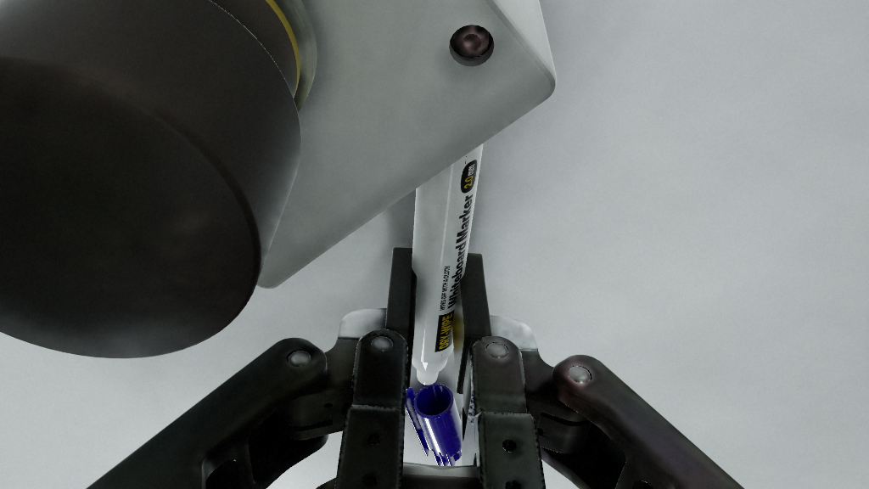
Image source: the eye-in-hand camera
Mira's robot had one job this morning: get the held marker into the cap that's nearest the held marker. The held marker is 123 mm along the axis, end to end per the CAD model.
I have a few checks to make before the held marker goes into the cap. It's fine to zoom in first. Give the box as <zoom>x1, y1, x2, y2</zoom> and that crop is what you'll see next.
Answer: <zoom>350, 300, 490, 440</zoom>
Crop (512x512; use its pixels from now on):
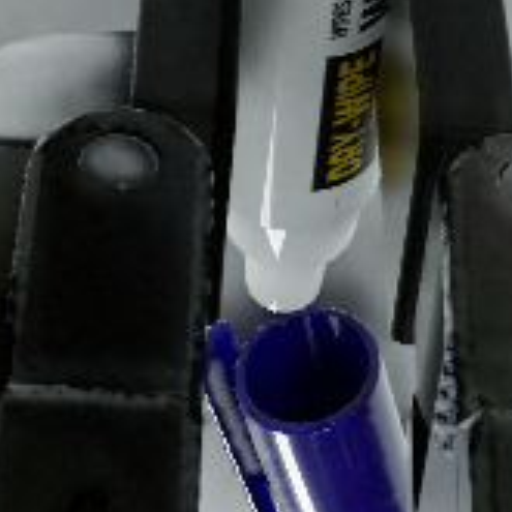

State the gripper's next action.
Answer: Swing the held marker's rear end 12° left and 11° away from the camera, pivoting on its leading end. Shift the held marker 0.3 cm away from the camera. Then slide it straight in.
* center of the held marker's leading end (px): x=279, y=317
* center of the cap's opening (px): x=306, y=367
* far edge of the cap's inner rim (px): x=289, y=318
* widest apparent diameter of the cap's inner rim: 128 px
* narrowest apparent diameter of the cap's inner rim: 105 px
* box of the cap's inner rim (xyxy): [244, 314, 368, 422]
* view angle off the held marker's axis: 29°
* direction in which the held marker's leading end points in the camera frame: [-0.06, 0.67, 0.74]
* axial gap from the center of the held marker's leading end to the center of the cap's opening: 1.3 cm
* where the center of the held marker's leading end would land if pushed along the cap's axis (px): x=305, y=392
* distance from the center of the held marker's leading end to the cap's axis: 0.3 cm
